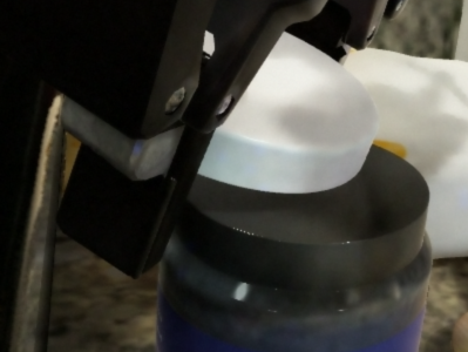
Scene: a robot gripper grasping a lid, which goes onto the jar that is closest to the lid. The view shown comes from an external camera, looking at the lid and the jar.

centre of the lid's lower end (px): (234, 107)
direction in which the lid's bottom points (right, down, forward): [-0.39, 0.84, 0.38]
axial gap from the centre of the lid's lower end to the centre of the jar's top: 12 mm
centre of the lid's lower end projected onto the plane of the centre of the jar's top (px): (231, 155)

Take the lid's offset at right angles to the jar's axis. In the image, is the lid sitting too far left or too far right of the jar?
Left

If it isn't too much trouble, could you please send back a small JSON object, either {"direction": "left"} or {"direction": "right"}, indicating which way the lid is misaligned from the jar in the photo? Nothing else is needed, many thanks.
{"direction": "left"}

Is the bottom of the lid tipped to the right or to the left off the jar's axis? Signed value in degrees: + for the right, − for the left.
-16

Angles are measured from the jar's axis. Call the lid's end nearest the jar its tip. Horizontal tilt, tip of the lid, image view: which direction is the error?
Left

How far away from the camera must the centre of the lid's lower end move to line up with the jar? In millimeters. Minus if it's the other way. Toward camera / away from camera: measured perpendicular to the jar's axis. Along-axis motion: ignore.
-8

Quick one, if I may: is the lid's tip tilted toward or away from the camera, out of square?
Away

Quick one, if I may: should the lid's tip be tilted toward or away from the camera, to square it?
Toward
